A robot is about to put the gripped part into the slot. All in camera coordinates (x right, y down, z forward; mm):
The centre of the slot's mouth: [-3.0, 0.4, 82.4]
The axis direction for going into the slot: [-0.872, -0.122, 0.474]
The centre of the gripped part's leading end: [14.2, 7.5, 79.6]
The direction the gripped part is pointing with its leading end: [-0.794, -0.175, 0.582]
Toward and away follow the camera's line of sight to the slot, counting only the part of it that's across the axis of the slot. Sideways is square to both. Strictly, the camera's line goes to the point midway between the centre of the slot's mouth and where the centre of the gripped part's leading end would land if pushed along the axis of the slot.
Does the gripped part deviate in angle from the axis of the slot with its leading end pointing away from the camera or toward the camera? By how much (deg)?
Away, 7°

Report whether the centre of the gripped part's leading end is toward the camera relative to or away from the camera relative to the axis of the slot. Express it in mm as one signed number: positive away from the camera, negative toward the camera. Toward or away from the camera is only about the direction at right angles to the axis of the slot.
6

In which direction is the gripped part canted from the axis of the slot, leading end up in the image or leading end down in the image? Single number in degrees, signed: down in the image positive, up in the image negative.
-4

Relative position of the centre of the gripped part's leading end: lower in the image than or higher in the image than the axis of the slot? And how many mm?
Lower, 4 mm
